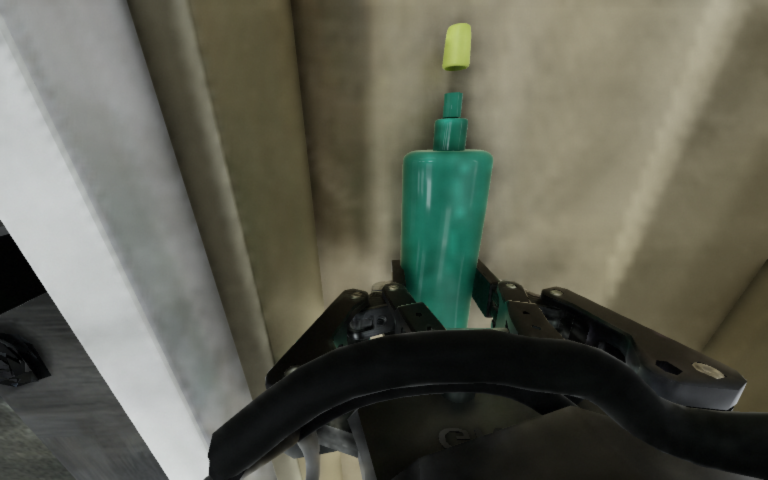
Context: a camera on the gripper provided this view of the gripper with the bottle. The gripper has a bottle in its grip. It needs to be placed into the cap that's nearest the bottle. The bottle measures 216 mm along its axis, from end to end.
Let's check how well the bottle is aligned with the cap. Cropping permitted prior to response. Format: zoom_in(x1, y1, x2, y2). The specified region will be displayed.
zoom_in(420, 50, 520, 150)
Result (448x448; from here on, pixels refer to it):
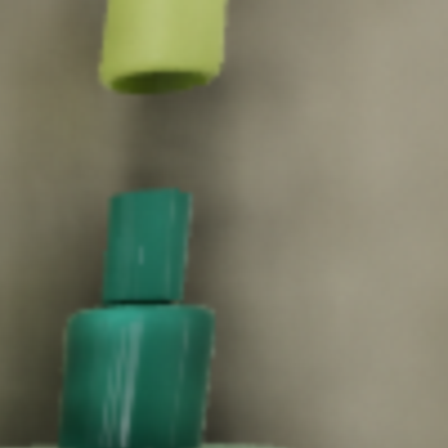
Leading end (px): (150, 196)
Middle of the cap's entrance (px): (159, 82)
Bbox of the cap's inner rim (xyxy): [109, 70, 208, 93]
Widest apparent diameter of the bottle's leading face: 84 px
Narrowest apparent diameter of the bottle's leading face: 13 px
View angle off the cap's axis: 79°
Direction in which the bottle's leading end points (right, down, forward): [-0.01, -0.92, -0.39]
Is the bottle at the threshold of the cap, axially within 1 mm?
No
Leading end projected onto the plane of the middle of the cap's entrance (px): (160, 85)
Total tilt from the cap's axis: 1°
